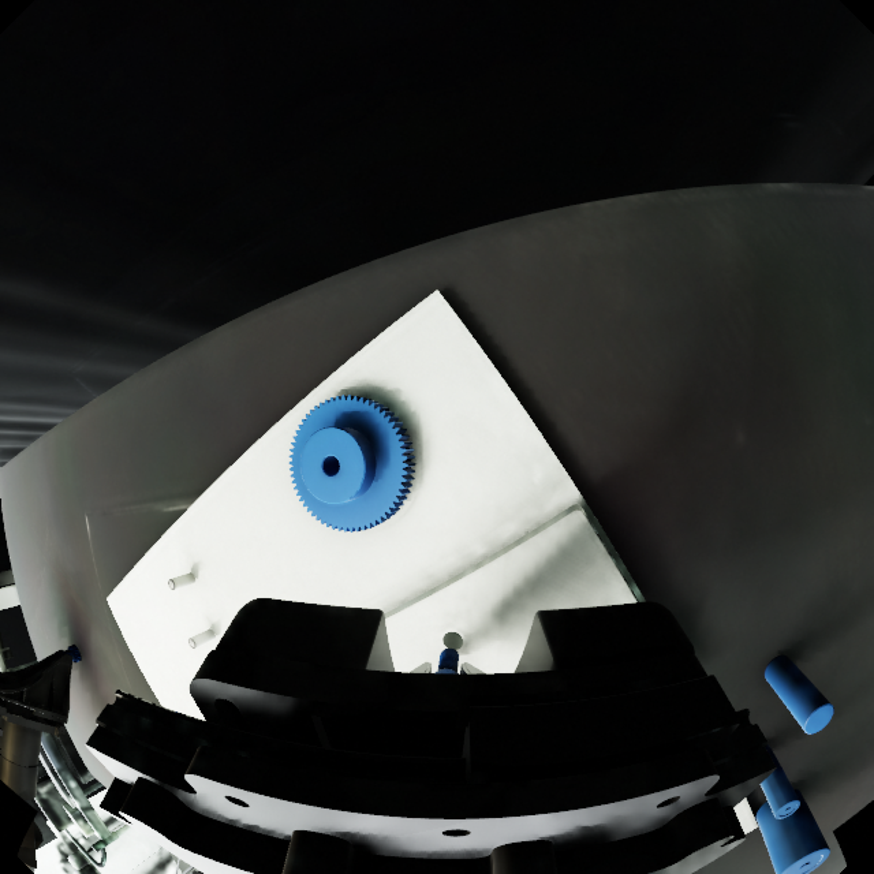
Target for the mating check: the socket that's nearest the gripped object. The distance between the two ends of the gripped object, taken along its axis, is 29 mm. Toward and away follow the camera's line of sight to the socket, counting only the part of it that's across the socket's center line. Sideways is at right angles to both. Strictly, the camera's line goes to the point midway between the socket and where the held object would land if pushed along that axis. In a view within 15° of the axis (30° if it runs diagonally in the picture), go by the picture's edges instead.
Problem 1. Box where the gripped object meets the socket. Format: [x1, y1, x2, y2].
[410, 590, 550, 730]
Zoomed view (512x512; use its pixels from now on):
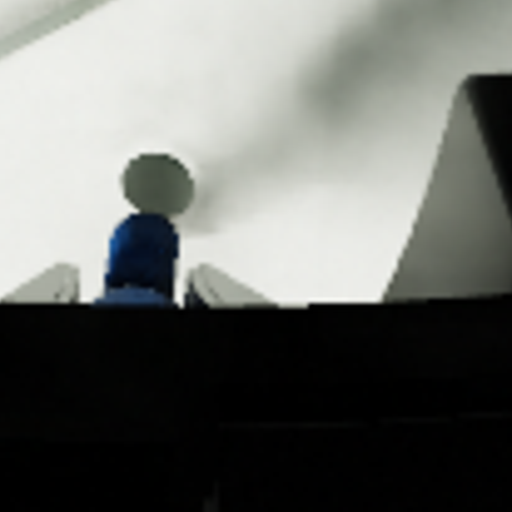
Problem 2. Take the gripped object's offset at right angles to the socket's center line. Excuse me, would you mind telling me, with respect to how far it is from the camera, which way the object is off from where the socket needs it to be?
Too far from the camera
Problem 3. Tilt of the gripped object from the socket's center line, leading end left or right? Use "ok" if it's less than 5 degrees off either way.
left
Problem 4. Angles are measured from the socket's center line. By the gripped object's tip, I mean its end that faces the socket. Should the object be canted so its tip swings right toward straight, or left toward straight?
Right
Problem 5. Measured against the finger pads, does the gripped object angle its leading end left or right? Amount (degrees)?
right, 4 degrees
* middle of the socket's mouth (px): [157, 185]
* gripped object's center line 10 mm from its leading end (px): [140, 282]
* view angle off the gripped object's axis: 31 degrees
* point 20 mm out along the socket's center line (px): [109, 266]
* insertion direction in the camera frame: [0.29, 0.01, 0.96]
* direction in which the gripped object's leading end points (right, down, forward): [0.08, -0.01, 1.00]
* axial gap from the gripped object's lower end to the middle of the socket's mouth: 3.5 mm
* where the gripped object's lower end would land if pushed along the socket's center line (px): [152, 225]
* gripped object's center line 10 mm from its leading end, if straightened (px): [121, 279]
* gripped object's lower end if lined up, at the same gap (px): [149, 198]
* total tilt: 12 degrees
